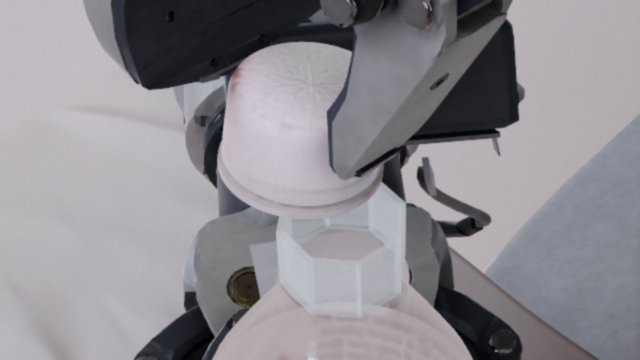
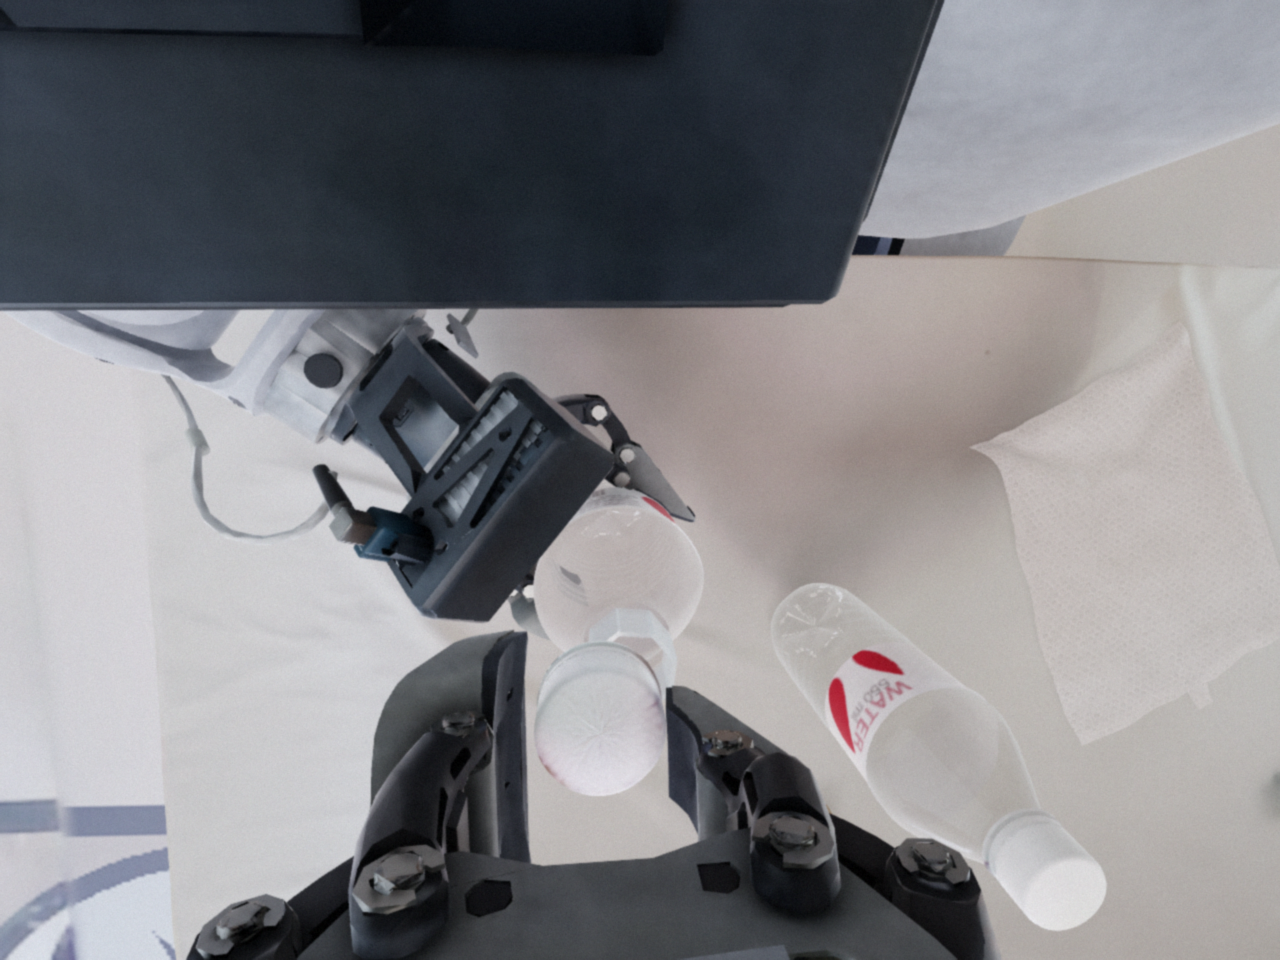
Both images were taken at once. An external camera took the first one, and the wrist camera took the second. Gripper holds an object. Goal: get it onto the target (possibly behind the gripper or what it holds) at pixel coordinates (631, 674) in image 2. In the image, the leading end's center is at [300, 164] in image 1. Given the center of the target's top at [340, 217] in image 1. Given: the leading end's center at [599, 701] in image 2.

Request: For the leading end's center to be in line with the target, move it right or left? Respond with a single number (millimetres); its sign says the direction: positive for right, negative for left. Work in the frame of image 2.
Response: 9

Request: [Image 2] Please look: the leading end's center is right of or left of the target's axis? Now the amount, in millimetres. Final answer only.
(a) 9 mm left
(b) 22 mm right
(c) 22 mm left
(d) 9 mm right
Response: a

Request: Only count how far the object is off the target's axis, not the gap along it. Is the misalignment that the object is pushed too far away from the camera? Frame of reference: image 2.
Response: Yes

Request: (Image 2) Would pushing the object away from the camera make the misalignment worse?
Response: Yes

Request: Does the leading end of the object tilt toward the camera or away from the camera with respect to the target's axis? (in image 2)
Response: away

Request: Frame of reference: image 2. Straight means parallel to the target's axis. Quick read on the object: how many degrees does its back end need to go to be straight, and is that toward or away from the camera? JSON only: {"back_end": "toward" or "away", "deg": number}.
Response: {"back_end": "away", "deg": 8.2}

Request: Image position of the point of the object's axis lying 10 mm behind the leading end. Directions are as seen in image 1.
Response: [304, 125]

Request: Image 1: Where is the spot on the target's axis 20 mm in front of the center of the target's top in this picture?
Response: [339, 147]

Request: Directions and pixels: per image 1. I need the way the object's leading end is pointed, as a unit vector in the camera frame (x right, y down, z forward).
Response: [-0.08, 0.76, 0.64]

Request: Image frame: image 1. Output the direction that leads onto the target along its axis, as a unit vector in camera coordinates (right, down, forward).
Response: [0.02, 0.70, 0.72]

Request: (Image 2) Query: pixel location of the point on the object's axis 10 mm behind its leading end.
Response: [600, 718]

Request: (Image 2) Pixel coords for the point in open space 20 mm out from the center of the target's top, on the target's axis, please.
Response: [637, 714]

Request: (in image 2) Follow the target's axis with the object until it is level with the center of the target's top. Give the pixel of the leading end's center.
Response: [599, 681]

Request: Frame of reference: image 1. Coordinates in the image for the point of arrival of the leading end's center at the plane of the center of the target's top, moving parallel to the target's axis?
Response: [302, 198]

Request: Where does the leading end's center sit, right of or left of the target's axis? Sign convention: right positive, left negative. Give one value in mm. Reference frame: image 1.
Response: -8
